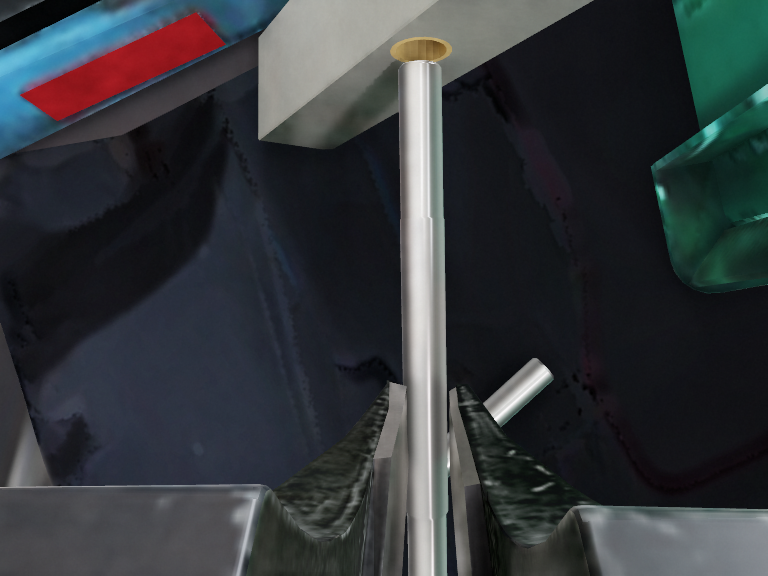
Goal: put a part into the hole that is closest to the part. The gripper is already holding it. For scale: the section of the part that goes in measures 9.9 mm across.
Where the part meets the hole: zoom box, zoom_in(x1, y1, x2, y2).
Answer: zoom_in(280, 0, 540, 260)
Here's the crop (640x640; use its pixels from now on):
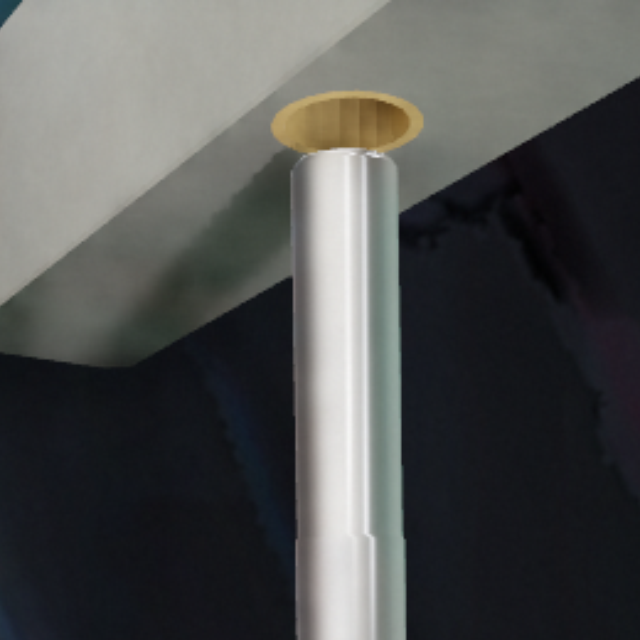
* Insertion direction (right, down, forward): [-0.01, -1.00, 0.06]
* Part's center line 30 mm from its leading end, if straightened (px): [348, 480]
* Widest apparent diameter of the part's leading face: 107 px
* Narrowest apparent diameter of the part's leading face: 31 px
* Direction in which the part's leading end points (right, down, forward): [-0.02, -1.00, -0.06]
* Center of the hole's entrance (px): [347, 125]
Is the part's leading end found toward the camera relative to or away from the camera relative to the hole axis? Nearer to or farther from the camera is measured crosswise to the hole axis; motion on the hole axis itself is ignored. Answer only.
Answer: Away
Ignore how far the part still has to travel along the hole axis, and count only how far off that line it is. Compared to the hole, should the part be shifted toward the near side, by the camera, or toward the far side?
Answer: Toward the near side, 3.4 mm.
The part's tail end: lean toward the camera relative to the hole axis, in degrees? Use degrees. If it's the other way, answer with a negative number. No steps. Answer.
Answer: -7
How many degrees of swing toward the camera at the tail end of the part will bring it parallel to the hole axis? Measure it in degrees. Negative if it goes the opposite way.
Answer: +7
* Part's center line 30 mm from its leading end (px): [349, 485]
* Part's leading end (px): [344, 161]
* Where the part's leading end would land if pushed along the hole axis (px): [343, 141]
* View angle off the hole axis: 66°
